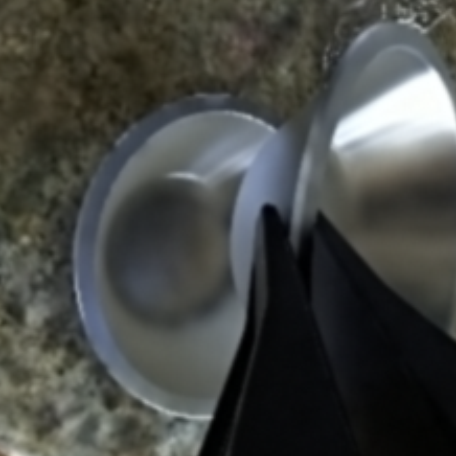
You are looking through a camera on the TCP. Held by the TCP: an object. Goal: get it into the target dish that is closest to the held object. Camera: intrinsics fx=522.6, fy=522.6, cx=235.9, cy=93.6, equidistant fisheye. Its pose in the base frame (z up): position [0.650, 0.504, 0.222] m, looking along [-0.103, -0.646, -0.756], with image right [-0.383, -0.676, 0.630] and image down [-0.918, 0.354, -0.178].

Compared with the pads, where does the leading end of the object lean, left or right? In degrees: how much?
Left, 43°
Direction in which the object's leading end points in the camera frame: [-0.76, 0.07, 0.65]

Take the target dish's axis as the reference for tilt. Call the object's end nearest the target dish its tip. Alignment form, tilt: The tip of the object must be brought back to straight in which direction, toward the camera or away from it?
The tip must be brought back 11° away from the camera.
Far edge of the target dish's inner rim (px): (332, 261)

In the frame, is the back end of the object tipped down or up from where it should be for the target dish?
down

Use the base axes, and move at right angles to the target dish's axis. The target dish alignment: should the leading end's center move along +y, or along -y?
+y

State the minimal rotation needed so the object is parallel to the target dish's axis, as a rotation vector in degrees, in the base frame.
[-7, 9, 0]
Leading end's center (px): (294, 230)
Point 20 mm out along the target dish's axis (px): (265, 262)

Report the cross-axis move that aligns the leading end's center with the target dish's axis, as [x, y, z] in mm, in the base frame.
[-10.6, 6.7, 0.0]
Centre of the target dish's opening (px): (233, 258)
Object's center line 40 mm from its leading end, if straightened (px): (382, 231)
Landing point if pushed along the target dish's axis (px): (235, 229)
